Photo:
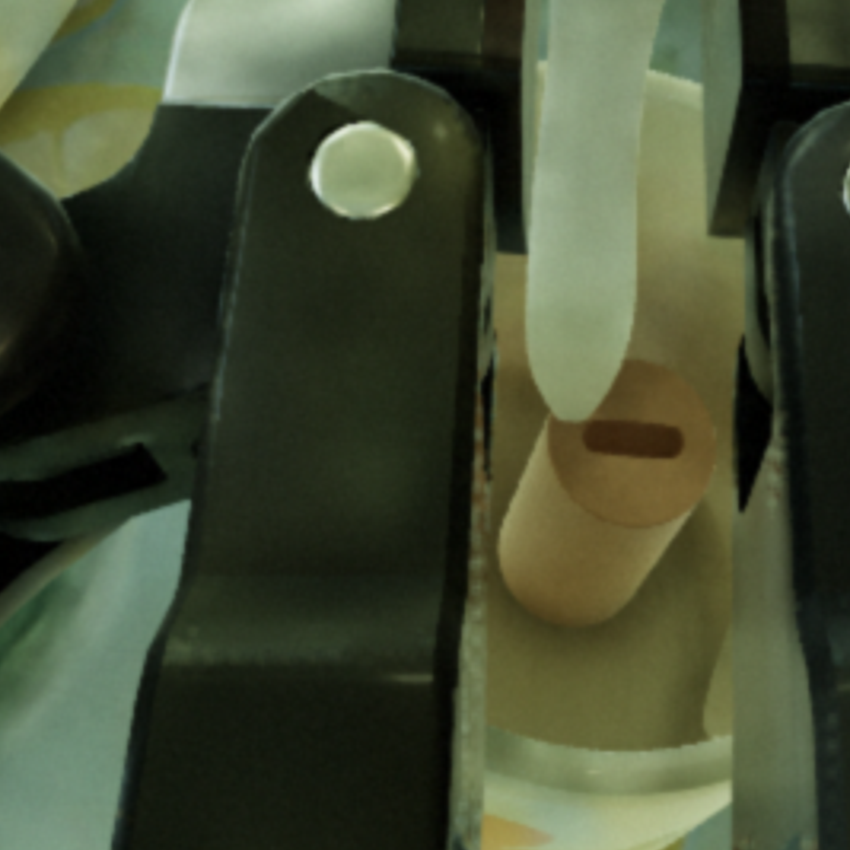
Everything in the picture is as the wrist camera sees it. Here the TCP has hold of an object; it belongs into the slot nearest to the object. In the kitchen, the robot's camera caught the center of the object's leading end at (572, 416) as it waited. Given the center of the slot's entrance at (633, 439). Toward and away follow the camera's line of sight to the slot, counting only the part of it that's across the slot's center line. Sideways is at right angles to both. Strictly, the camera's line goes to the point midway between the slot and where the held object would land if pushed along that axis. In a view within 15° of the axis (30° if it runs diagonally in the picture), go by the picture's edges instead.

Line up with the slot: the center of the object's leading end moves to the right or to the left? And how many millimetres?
8.5 mm right

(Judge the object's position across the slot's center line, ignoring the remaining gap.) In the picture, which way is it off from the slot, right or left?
left

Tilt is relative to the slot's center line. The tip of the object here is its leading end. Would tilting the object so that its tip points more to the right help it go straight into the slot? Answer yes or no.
no

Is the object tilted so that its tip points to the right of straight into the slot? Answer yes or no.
yes

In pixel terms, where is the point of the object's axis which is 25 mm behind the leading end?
(577, 332)

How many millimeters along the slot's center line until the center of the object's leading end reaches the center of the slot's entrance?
4.4 mm

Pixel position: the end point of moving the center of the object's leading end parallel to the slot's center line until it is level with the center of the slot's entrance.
(566, 429)

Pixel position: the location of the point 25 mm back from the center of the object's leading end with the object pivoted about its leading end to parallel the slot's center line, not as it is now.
(608, 336)
